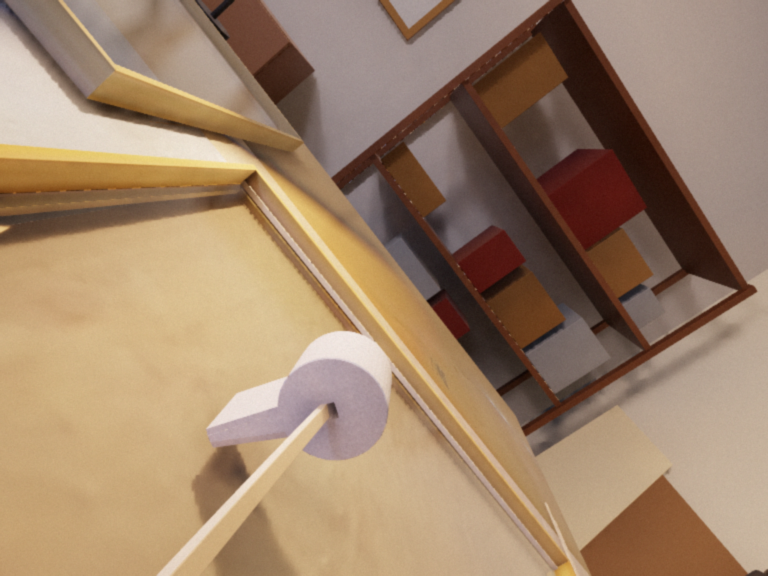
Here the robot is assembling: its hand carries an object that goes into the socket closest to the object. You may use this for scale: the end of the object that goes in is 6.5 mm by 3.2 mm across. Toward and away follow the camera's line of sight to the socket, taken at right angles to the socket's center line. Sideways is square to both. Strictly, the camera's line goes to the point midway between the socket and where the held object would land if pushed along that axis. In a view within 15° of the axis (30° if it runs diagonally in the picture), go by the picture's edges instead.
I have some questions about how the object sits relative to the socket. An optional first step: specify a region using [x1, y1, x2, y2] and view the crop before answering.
[270, 380, 370, 480]
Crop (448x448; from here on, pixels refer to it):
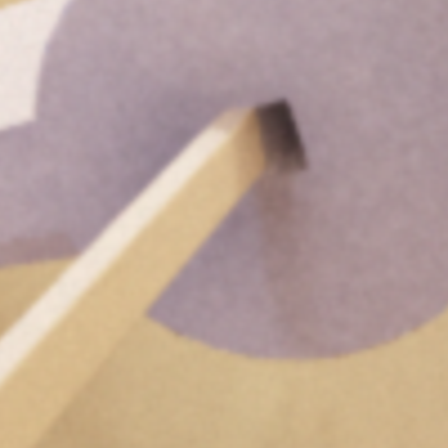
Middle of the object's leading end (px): (244, 140)
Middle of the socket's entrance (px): (278, 138)
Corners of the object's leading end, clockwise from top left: (221, 111), (254, 106), (267, 169), (233, 174)
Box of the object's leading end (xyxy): [221, 106, 267, 174]
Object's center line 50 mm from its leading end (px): (50, 369)
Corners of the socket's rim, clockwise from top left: (246, 108), (287, 98), (309, 168), (268, 178)
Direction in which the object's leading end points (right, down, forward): [0.14, -0.05, 0.99]
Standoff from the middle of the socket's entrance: 4.6 mm
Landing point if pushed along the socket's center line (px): (253, 117)
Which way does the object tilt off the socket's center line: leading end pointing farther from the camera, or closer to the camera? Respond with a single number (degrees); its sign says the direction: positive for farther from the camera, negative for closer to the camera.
7
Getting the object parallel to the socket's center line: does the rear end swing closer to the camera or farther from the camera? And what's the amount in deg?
Farther, 7 deg
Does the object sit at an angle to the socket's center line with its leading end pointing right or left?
Right
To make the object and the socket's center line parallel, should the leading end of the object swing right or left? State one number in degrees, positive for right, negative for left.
-7
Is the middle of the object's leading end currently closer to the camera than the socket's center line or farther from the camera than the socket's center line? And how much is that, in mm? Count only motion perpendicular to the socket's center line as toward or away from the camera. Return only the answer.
Closer, 1.2 mm
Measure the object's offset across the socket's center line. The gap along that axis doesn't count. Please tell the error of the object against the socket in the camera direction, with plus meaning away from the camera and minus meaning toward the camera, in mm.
-1.2 mm
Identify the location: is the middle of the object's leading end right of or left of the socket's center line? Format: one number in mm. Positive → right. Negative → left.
-2.9
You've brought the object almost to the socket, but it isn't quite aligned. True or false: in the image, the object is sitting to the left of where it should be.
True
